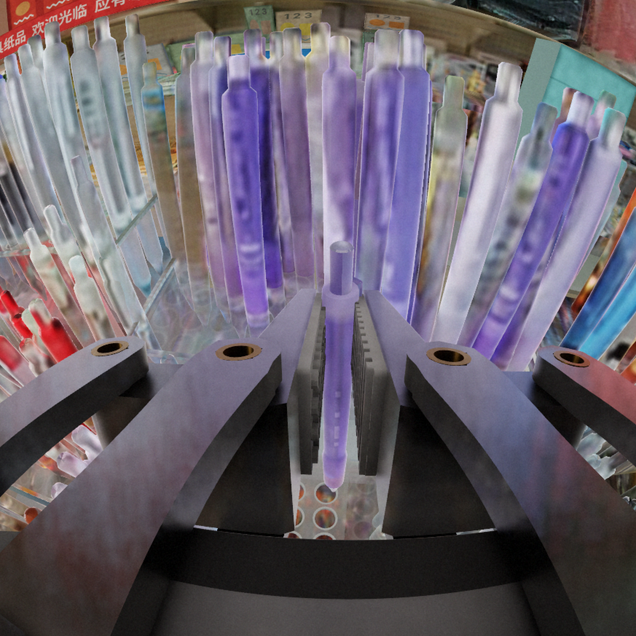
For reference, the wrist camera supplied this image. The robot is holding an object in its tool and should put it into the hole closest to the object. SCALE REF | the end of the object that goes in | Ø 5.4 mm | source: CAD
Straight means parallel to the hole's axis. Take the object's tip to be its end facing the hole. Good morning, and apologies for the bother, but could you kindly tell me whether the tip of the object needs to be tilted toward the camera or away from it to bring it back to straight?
Away

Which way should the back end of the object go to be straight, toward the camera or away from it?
Toward the camera, by 6°.

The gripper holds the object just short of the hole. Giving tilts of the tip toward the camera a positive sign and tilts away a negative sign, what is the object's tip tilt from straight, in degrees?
+6°

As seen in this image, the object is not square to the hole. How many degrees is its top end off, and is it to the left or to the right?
4 degrees, to the left

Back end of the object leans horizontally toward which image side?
Left

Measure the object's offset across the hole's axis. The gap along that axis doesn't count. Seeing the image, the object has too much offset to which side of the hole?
The right

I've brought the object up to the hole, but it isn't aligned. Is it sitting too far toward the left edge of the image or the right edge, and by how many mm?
The right edge, 3.7 mm

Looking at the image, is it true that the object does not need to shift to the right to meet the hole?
Yes
